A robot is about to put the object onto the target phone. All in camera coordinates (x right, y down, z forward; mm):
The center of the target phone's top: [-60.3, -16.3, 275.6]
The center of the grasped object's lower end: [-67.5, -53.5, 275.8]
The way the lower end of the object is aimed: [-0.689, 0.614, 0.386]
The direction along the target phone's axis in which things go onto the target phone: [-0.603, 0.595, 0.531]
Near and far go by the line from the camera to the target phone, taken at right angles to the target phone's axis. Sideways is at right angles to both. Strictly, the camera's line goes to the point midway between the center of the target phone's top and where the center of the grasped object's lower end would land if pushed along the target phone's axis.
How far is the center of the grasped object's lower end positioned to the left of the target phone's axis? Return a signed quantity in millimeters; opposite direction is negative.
26.7
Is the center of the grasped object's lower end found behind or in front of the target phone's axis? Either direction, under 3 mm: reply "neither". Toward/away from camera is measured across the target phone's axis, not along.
behind
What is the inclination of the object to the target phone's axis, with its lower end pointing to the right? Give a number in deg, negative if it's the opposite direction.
-5
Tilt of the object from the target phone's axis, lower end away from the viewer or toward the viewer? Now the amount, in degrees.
toward, 8 degrees
